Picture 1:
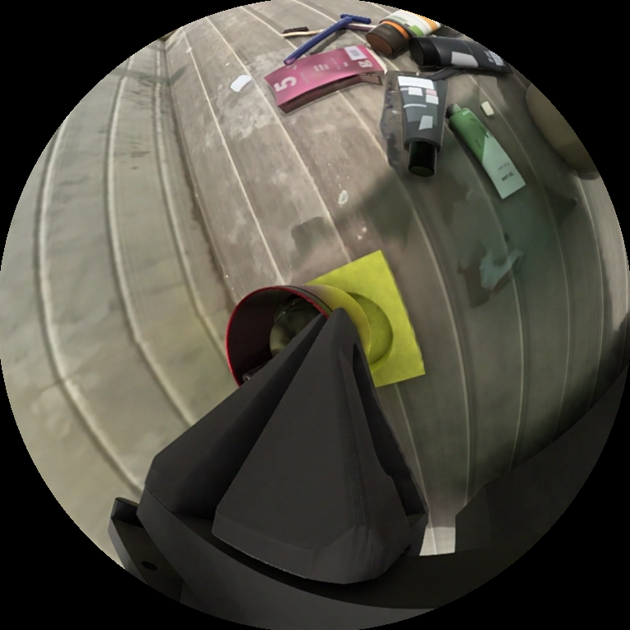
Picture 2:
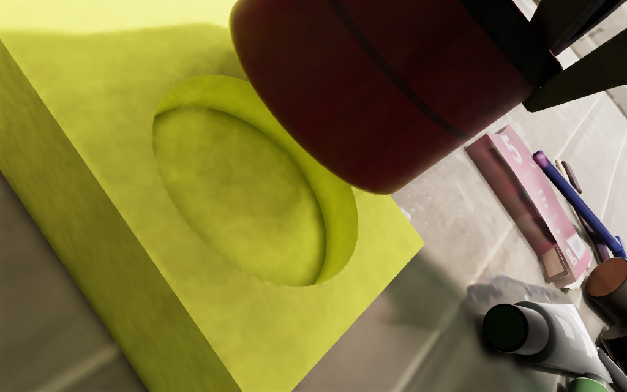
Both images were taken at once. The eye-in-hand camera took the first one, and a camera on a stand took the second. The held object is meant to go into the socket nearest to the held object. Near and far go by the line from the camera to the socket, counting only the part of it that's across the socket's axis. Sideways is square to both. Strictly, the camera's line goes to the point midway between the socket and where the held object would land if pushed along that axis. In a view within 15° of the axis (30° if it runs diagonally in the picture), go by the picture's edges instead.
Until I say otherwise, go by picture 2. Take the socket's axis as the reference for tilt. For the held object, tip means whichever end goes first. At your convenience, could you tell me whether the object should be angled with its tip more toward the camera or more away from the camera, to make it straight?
Away
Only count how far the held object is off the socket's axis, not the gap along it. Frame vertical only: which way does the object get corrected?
Toward the bottom
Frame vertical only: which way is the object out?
Toward the top
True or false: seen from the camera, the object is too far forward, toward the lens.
False
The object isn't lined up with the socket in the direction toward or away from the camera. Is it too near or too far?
Too far
